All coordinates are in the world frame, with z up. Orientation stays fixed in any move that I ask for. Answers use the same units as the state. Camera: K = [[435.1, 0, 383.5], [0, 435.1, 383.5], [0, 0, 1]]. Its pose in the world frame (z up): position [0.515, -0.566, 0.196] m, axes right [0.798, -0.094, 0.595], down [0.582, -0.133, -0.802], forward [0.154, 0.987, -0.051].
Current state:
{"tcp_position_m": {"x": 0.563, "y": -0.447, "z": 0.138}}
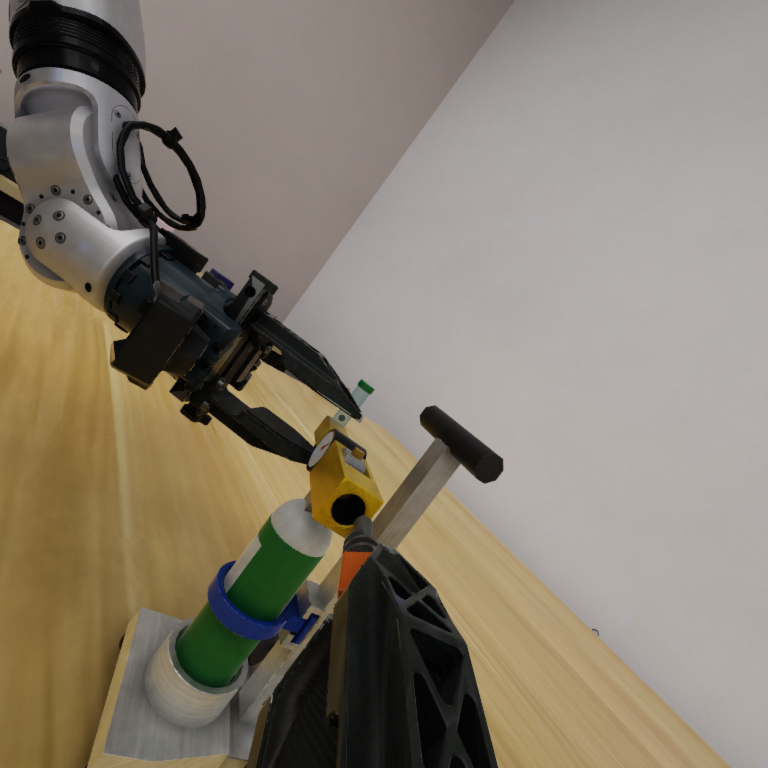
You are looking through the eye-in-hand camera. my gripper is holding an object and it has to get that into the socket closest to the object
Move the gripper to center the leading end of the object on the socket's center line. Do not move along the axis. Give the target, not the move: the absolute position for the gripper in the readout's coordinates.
{"x": 0.558, "y": -0.448, "z": 0.136}
